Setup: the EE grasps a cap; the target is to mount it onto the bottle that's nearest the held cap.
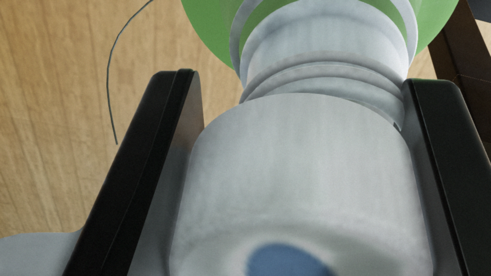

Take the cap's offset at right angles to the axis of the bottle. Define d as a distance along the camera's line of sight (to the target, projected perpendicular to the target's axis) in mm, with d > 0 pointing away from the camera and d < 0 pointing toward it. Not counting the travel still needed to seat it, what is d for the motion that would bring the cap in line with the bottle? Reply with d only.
2.0
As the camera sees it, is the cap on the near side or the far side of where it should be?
the near side
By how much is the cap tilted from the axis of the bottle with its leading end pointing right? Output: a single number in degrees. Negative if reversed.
0
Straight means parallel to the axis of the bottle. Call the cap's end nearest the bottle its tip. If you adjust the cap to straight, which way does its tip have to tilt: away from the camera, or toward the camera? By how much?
Toward the camera, 3 degrees
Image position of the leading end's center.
(297, 176)
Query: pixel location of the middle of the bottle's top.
(325, 153)
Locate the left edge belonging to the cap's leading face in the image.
(191, 176)
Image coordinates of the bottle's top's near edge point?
(327, 87)
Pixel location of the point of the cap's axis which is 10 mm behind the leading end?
(297, 238)
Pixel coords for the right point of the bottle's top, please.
(417, 153)
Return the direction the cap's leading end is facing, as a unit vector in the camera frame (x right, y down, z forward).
[0.09, -0.71, 0.70]
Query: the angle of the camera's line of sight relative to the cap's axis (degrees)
50 deg
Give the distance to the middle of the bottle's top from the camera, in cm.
7.0 cm
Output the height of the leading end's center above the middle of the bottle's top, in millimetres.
5.7 mm
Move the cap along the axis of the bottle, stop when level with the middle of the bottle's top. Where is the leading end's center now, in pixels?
(298, 145)
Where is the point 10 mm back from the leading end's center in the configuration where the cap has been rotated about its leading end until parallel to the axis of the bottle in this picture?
(296, 240)
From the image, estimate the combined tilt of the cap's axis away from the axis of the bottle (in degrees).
3 deg
